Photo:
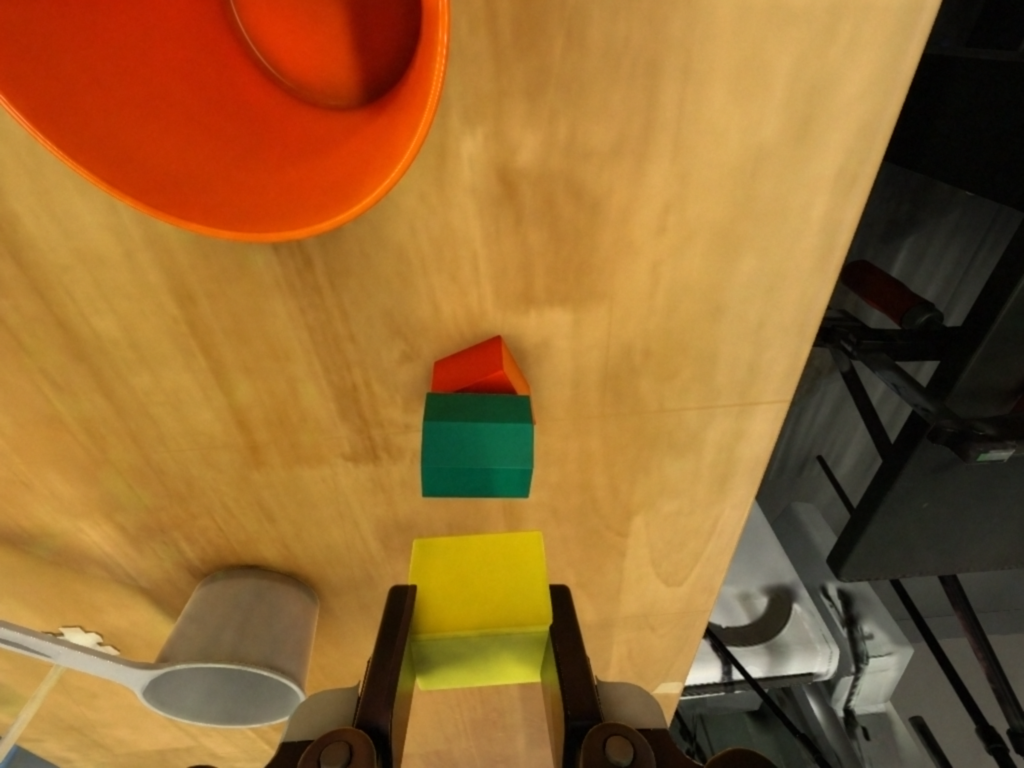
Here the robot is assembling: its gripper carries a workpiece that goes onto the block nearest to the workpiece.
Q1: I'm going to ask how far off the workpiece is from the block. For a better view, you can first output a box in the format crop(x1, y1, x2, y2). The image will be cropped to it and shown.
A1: crop(290, 380, 620, 710)
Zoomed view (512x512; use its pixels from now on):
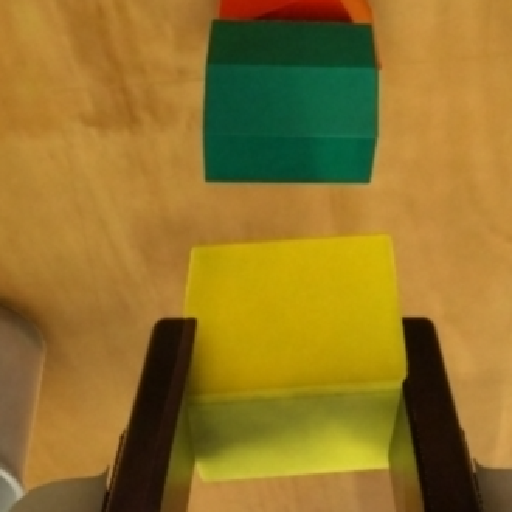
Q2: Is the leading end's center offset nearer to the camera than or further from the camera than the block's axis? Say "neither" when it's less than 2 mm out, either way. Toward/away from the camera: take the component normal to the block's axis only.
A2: nearer
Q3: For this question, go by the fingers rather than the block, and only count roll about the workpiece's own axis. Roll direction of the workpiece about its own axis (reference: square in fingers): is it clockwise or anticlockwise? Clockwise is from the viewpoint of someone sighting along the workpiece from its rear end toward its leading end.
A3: anticlockwise
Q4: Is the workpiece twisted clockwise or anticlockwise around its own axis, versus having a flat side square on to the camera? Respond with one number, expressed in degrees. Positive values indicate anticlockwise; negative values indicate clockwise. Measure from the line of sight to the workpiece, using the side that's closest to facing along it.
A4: 4
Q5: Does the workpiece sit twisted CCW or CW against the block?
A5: It sits twisted 8° CCW.
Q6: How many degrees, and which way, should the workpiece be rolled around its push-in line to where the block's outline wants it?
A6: 8° clockwise.
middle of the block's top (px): (289, 160)
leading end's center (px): (298, 280)
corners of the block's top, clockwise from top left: (201, 131), (378, 135), (370, 186), (203, 184)
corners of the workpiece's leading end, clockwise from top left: (192, 238), (389, 224), (390, 318), (217, 330)
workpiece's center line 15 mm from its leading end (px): (298, 360)
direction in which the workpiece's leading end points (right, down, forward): [-0.05, -0.61, 0.79]
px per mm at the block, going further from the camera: 3.0
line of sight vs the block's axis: 49 degrees
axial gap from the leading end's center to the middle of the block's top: 33 mm
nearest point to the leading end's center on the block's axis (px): (289, 294)
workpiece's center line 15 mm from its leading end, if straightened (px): (298, 360)
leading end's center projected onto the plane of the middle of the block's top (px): (296, 146)
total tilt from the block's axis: 0 degrees
